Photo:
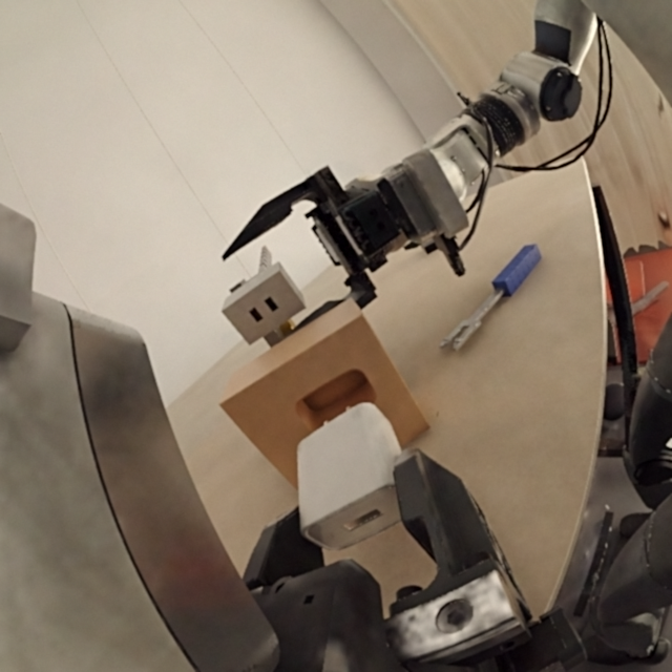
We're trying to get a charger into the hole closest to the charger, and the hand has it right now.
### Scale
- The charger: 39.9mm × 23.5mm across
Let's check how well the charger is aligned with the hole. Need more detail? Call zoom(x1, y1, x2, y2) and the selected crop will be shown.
zoom(210, 260, 520, 570)
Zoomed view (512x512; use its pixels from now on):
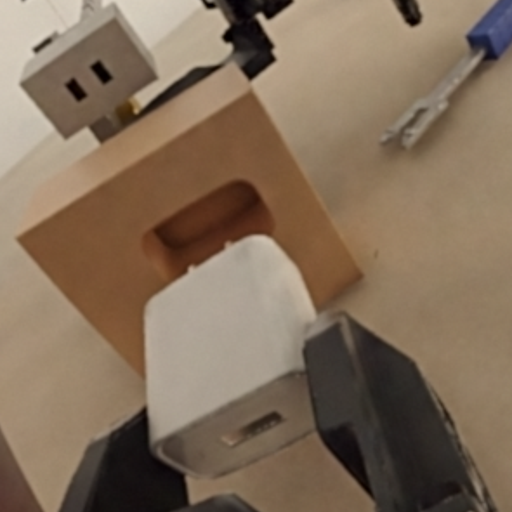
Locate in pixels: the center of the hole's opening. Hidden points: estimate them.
(208, 235)
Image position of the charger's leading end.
(214, 258)
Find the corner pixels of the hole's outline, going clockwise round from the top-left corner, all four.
(131, 238), (244, 170), (283, 230), (175, 293)
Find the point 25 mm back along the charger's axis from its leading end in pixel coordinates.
(226, 317)
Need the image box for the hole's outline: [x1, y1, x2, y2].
[131, 170, 283, 293]
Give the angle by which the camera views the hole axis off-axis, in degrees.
29°
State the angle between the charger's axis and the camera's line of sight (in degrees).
38°
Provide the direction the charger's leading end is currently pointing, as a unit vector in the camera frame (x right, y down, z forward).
[-0.11, -0.39, 0.91]
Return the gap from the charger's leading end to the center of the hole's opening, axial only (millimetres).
23.0 mm
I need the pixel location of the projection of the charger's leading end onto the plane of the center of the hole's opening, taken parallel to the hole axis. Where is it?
(206, 221)
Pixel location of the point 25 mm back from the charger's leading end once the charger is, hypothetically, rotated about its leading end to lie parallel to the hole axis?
(225, 309)
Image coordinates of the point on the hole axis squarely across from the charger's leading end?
(216, 273)
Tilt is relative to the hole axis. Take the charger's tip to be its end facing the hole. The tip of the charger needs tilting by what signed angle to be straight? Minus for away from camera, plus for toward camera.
-6°
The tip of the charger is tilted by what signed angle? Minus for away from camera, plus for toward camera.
+6°
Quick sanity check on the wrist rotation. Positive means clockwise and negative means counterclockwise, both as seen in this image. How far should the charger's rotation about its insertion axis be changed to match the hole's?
5°
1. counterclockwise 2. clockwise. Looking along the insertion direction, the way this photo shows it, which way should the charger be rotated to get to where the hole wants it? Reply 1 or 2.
2
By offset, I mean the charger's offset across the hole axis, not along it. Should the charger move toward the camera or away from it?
away
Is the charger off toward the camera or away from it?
toward
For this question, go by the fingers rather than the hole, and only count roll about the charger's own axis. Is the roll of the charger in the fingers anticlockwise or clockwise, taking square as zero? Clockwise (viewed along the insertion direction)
anticlockwise
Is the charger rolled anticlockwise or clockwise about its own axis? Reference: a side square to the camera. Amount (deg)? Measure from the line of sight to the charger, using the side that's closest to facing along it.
anticlockwise, 27°
